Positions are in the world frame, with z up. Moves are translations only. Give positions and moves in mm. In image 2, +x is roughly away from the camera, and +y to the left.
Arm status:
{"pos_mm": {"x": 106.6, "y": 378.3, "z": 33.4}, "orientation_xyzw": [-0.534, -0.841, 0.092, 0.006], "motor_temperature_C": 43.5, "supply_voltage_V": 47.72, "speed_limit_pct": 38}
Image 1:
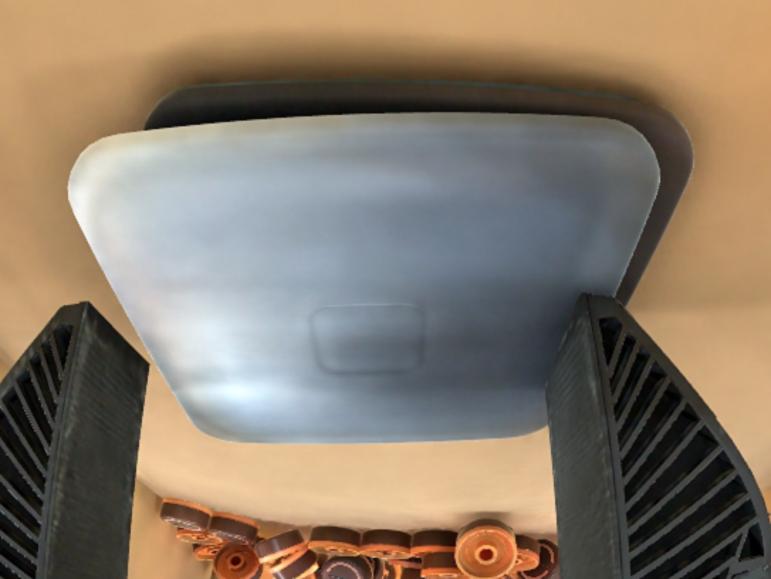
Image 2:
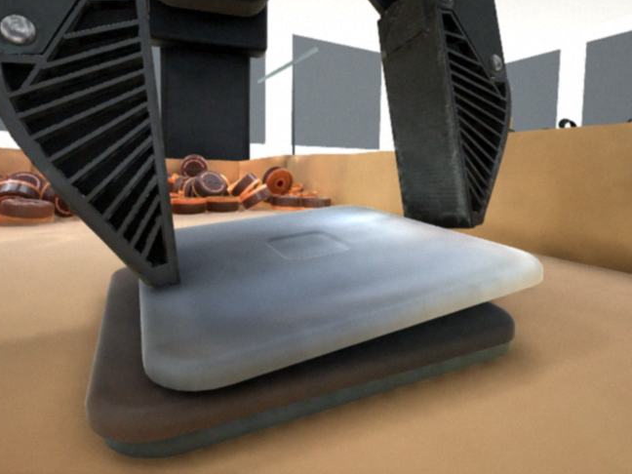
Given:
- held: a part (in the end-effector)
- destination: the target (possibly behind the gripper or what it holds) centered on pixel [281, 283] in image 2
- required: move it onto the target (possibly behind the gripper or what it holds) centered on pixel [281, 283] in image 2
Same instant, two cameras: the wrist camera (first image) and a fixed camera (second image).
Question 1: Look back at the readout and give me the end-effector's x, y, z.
{"x": 106.6, "y": 378.3, "z": 33.4}
